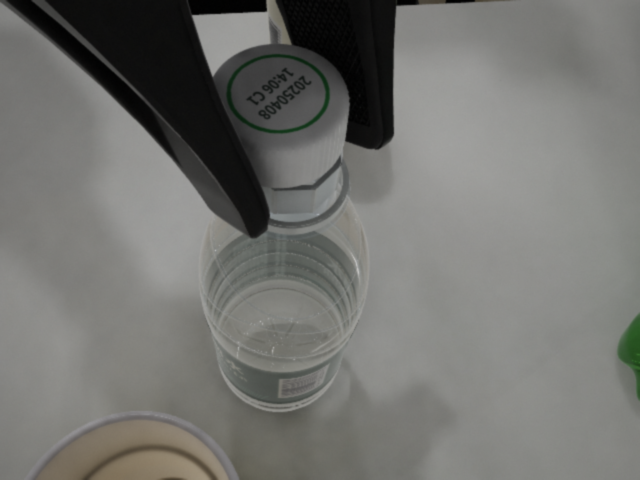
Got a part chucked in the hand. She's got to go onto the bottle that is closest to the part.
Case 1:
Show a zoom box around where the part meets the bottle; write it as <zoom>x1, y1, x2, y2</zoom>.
<zoom>130, 0, 360, 230</zoom>
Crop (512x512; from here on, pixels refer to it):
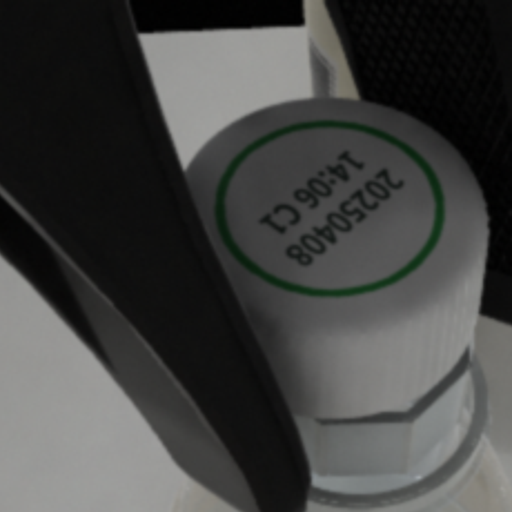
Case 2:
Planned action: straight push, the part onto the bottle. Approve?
Not yet. Move the part 0.0033 m to the right. Then guide it straight on.
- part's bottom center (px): (331, 297)
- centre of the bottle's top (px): (360, 328)
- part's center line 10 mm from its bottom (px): (330, 234)
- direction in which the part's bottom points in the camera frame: [-0.06, 0.47, 0.88]
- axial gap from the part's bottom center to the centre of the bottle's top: 0.0059 m
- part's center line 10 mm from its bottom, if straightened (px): (332, 234)
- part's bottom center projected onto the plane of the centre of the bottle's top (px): (330, 331)
